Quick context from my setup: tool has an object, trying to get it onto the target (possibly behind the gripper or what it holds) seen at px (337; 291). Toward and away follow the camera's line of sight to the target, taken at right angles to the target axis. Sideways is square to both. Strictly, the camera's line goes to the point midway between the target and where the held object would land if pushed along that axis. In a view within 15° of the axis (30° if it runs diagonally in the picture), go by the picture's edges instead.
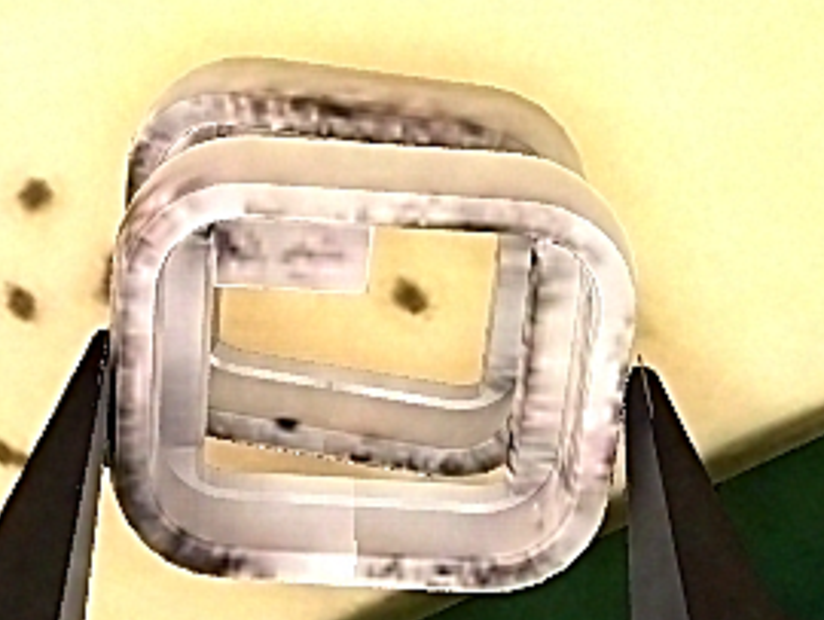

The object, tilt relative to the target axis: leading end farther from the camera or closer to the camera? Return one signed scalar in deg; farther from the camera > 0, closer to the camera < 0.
7

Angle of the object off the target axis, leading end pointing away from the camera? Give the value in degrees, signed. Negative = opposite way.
7

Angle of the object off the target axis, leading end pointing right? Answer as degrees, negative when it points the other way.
-11

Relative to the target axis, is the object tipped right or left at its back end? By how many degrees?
right, 11°

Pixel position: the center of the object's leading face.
(365, 345)

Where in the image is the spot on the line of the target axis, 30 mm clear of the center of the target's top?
(270, 431)

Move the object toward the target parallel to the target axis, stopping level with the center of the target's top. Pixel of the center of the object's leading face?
(380, 308)

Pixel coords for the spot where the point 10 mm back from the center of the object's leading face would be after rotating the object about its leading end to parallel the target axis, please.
(346, 392)
